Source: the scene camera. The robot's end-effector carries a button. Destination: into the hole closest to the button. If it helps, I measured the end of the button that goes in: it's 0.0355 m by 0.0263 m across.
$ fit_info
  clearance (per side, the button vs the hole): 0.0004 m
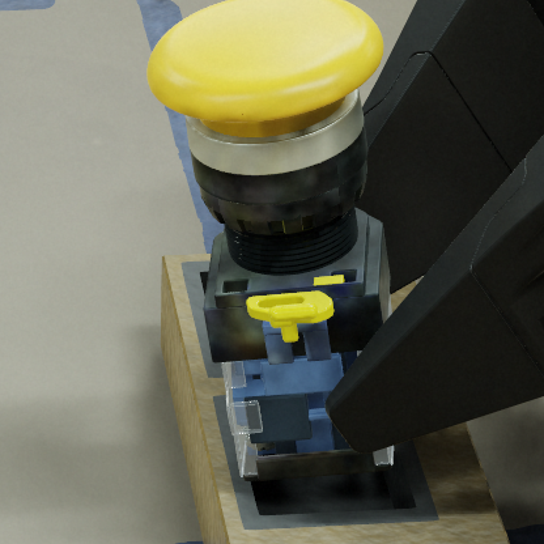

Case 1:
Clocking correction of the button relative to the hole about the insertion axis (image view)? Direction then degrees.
CCW 11 deg
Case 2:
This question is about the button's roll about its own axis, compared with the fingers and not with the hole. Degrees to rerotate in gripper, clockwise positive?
-19°
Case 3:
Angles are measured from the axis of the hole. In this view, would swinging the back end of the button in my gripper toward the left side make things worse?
Yes
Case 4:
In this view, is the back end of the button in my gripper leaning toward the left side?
Yes
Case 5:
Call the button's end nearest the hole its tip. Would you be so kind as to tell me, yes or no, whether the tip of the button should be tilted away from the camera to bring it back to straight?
No
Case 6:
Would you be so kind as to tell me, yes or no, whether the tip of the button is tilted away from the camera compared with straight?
Yes
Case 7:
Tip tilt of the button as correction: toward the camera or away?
As correction, the tip should be tilted 3° toward the camera.
